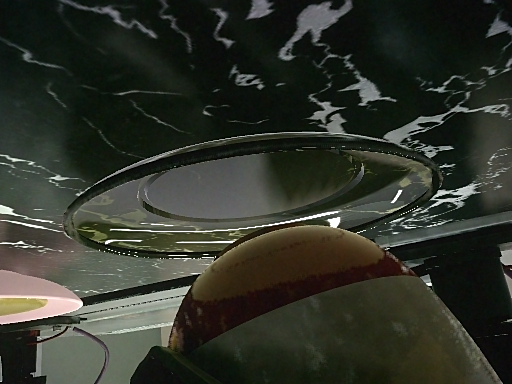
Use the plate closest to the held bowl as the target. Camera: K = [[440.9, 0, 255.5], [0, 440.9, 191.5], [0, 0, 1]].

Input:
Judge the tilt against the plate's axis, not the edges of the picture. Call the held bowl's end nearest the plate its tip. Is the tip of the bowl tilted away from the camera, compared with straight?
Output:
Yes
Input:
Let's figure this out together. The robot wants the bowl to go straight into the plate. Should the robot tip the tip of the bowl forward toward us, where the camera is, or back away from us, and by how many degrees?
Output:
Forward toward us, 13 degrees.
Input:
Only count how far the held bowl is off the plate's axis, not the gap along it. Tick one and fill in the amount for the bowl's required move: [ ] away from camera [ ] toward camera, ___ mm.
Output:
Away from camera, 10 mm
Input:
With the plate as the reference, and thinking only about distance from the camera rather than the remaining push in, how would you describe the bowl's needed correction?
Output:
Further from the camera
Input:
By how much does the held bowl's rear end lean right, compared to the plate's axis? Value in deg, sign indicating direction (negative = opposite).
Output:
12
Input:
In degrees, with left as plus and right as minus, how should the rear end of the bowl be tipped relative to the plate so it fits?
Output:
+12°
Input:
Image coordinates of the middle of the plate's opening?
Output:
x=256, y=222
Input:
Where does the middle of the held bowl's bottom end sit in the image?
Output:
x=264, y=252
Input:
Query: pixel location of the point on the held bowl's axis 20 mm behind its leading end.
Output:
x=281, y=298
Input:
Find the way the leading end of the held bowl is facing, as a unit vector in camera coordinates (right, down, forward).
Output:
[-0.32, -0.80, 0.50]
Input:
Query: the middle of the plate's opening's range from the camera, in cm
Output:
19.4 cm
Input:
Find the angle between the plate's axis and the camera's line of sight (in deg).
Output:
76
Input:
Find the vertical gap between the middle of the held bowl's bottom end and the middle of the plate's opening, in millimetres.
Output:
16
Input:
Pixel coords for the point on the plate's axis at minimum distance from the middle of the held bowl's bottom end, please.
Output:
x=260, y=257
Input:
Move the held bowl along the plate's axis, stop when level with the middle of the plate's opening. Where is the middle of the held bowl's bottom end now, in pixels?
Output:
x=259, y=215
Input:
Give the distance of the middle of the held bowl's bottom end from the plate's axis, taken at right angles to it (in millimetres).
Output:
10
